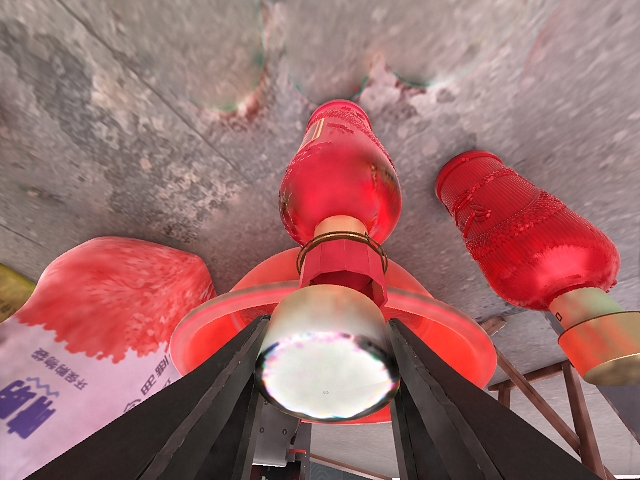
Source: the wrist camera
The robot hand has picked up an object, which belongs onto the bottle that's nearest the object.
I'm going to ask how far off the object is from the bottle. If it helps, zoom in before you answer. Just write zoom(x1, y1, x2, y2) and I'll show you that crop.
zoom(280, 240, 500, 460)
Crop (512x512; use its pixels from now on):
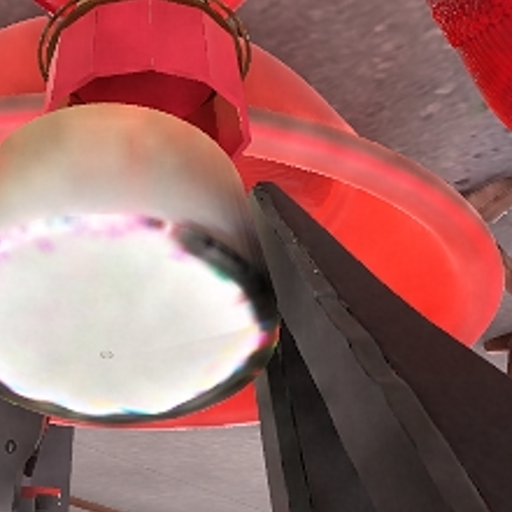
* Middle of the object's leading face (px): (109,207)
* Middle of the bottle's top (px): (145,137)
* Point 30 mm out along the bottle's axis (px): (148,302)
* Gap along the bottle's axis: 0.0149 m
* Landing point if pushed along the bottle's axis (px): (112,135)
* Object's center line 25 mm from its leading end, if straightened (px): (104,376)
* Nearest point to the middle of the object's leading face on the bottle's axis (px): (146,209)
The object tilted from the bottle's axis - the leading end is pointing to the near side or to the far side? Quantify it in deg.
Far side, 13 degrees
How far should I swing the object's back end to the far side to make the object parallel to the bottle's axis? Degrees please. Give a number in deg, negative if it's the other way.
+13
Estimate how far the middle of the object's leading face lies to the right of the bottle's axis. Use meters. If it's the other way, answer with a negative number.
-0.0063
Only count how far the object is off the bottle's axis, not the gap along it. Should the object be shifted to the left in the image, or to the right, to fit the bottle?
It should be shifted to the right.
